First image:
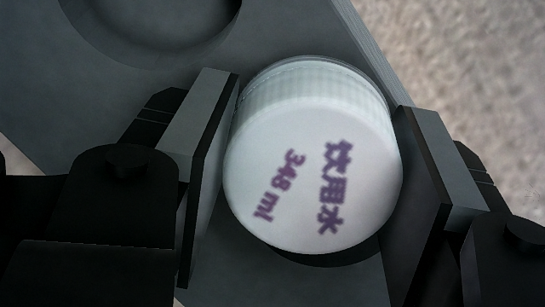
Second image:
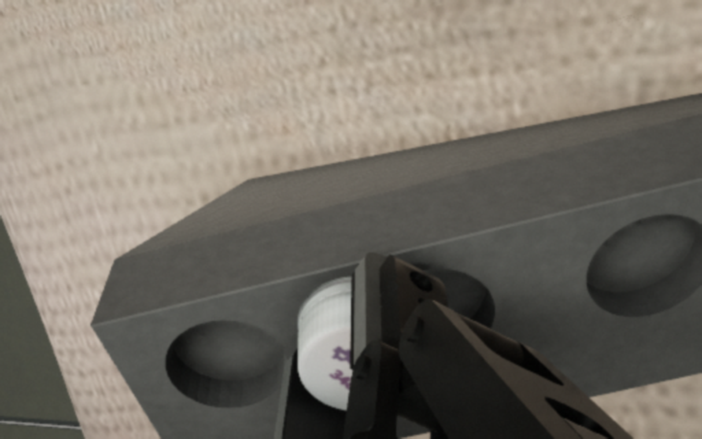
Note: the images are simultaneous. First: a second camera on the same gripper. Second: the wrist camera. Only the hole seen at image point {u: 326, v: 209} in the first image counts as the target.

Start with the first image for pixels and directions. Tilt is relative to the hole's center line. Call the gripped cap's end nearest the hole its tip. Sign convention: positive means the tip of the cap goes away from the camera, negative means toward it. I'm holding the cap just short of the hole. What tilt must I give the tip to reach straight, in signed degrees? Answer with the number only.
-4

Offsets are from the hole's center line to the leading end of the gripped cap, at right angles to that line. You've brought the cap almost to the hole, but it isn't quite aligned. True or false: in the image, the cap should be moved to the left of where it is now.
False

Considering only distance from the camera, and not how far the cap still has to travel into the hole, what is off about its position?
It is too close to the camera

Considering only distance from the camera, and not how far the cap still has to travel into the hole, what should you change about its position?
Move it farther from the camera
